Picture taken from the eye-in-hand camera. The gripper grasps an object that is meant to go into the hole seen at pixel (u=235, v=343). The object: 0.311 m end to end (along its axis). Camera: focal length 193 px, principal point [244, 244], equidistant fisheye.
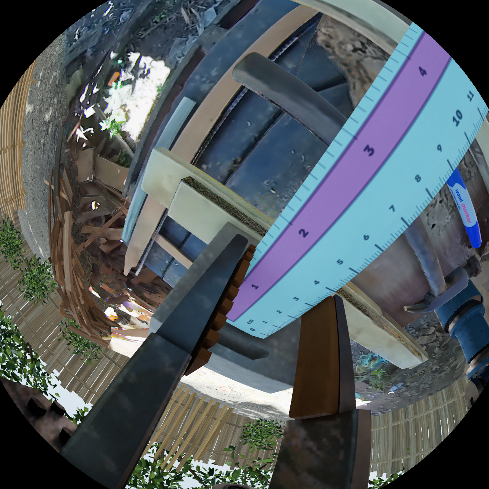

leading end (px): [236, 325]
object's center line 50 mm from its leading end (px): [311, 259]
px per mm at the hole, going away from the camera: 1.8
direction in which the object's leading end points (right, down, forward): [-0.44, 0.65, 0.62]
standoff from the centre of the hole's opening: 3 mm
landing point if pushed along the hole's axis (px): [233, 328]
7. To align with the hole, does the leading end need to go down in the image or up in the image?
down
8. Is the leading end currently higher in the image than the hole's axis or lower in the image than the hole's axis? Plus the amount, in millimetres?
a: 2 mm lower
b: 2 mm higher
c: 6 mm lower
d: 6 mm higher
d
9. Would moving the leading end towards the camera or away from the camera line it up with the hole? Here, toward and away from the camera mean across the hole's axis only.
towards
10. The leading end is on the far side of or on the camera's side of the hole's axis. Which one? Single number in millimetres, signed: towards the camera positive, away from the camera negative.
-5
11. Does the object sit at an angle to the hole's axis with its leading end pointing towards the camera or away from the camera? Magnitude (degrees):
away, 4 degrees
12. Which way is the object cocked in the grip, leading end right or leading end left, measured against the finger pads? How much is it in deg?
0 degrees
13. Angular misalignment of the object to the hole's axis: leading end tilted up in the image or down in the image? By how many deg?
up, 2 degrees
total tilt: 5 degrees
